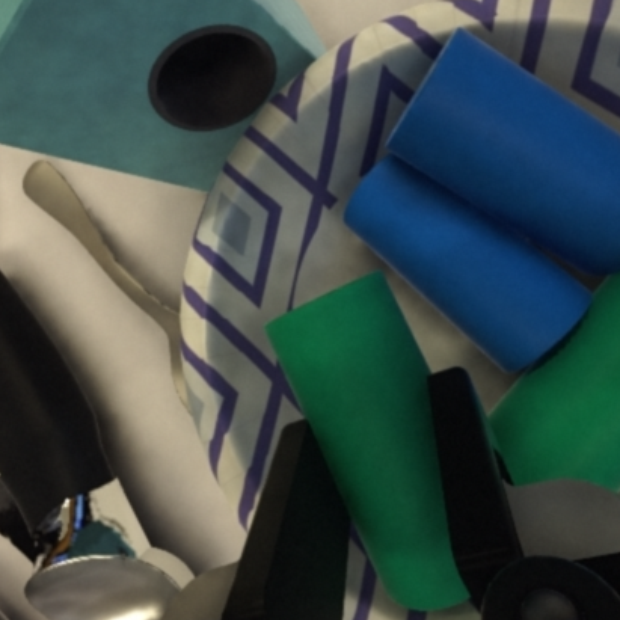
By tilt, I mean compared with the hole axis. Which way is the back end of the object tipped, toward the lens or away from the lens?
Away from the lens

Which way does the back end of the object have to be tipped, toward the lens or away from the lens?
Toward the lens
